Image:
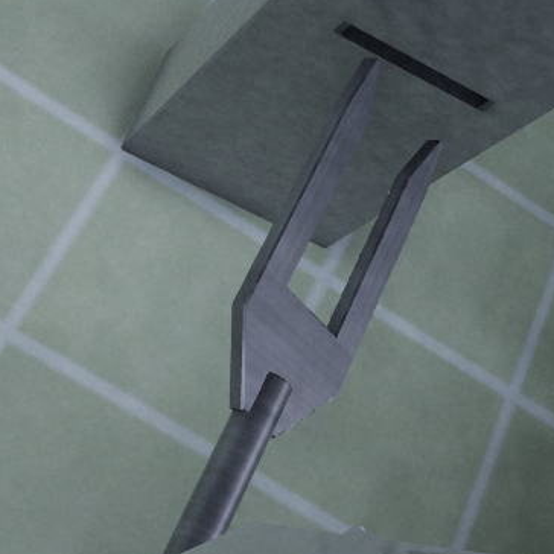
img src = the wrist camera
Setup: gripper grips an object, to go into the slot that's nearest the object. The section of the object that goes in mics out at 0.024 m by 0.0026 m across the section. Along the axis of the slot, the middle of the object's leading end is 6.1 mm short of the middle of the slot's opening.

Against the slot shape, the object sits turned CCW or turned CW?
CW
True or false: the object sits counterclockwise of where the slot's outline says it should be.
False.
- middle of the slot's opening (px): (415, 67)
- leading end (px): (405, 101)
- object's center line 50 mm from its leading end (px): (255, 415)
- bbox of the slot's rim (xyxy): [339, 24, 489, 108]
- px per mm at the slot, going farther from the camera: 3.3
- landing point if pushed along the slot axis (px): (416, 68)
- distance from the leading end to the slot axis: 0.3 mm
